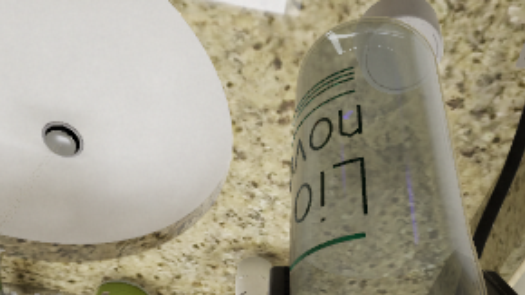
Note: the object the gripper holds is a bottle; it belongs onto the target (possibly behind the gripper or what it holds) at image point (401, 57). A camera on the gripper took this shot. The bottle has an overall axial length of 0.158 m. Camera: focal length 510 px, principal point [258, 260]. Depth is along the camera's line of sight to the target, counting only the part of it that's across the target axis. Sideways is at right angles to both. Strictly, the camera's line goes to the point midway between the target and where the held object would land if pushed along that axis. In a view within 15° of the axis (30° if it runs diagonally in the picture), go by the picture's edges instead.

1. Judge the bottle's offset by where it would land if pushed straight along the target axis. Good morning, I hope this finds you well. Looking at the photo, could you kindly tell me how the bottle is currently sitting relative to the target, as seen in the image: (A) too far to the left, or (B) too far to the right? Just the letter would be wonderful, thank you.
A
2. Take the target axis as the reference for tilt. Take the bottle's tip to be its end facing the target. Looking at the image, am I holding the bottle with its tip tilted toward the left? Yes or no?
No
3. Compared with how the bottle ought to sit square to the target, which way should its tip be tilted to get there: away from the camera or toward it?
Away from the camera
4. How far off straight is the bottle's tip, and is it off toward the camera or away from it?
15°, toward the camera
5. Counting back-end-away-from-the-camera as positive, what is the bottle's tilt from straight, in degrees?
15 degrees
